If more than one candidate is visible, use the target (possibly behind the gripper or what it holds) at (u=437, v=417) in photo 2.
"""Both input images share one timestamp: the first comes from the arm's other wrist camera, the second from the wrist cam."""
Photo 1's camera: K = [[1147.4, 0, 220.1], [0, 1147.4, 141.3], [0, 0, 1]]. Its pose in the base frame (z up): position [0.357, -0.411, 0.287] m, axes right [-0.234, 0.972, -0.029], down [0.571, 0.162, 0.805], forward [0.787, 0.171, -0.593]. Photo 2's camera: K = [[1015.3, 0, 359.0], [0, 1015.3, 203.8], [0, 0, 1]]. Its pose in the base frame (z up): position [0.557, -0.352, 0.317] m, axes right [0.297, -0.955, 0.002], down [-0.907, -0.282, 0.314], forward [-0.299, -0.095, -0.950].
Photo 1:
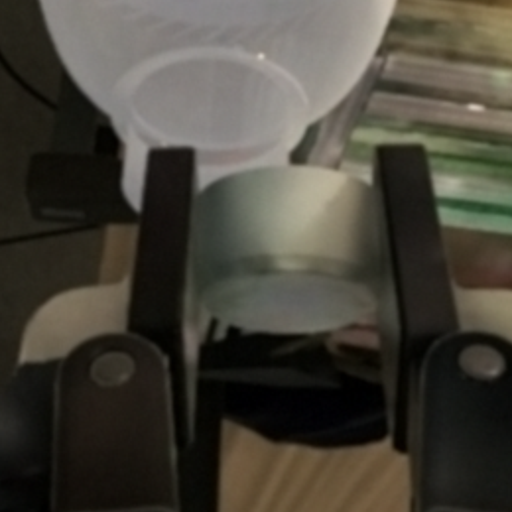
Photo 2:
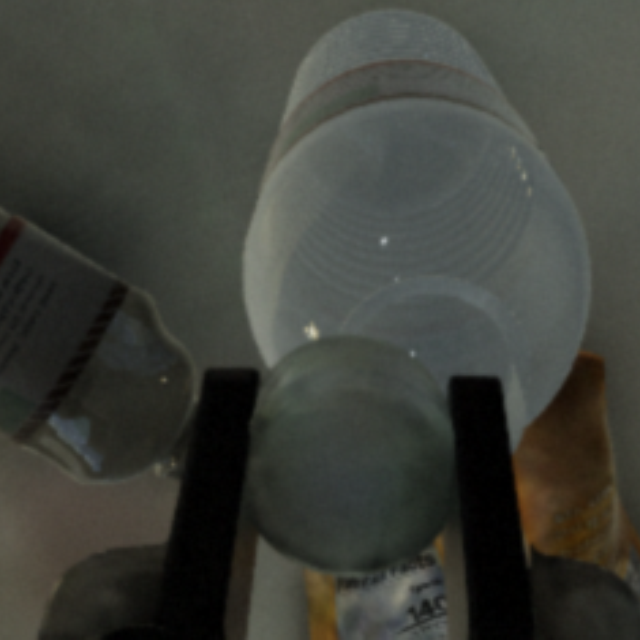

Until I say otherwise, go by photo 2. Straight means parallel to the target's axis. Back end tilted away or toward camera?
toward

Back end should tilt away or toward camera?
away

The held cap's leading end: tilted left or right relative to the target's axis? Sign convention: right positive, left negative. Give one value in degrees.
-1

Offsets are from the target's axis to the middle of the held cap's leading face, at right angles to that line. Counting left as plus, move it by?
-12 mm
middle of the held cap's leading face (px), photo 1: [289, 209]
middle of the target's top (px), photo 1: [205, 189]
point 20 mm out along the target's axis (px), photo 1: [200, 312]
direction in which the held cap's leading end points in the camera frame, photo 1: [0.03, -0.88, 0.48]
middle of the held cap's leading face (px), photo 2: [349, 431]
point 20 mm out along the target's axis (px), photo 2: [450, 504]
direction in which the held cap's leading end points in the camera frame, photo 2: [-0.02, -0.18, 0.98]
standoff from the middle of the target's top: 4 mm
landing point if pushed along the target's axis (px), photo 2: [349, 417]
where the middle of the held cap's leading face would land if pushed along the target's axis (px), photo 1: [289, 188]
